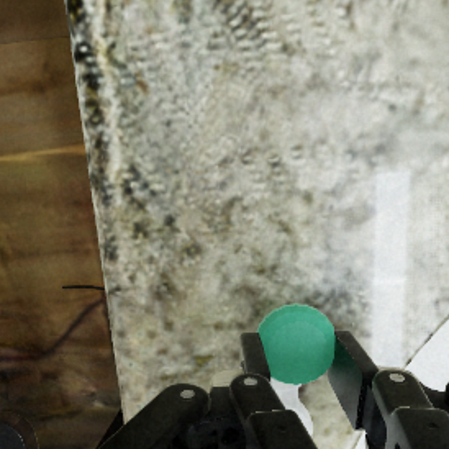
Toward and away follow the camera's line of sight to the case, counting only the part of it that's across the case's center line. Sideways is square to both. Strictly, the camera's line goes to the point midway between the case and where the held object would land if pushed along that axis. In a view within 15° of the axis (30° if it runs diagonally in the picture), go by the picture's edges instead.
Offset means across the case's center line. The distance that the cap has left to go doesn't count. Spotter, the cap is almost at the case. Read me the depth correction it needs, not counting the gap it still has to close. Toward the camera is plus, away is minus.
-9.3 mm
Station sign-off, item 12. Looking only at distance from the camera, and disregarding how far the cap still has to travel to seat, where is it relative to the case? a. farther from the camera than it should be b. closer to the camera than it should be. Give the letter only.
b
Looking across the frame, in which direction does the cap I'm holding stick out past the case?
To the right.
